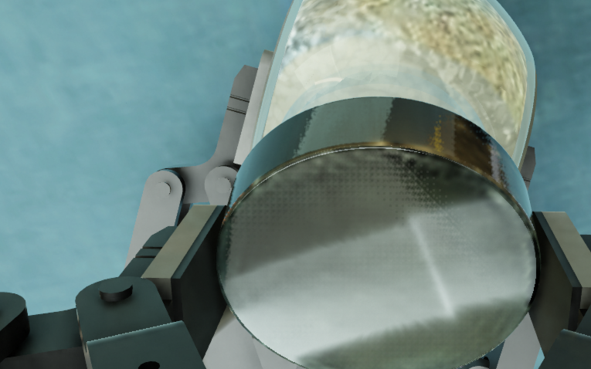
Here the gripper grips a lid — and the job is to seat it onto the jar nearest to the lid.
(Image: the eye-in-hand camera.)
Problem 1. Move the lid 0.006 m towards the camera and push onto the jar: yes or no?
No. That move goes the wrong way. Tilt the lid's back end 11 deg towards the camera, pivoting on its leading end. Shift the lid 0.006 m away from the camera. Then push it straight on.

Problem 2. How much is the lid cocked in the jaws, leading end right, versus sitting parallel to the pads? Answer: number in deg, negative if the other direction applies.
0

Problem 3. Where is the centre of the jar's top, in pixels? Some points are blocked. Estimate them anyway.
[379, 197]

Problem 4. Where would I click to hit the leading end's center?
[379, 224]

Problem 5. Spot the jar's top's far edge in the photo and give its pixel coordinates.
[370, 296]

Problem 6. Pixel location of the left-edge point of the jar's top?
[260, 187]

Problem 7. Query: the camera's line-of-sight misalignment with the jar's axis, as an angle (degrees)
27 deg

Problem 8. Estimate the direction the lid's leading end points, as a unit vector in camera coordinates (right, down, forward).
[0.03, -0.58, 0.81]

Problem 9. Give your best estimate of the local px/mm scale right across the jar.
3.9

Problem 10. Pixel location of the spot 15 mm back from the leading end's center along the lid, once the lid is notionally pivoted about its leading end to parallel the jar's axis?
[376, 261]

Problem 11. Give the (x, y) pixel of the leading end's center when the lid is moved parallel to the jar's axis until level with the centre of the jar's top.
[382, 177]

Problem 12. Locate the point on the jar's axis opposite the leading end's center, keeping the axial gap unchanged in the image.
[374, 246]
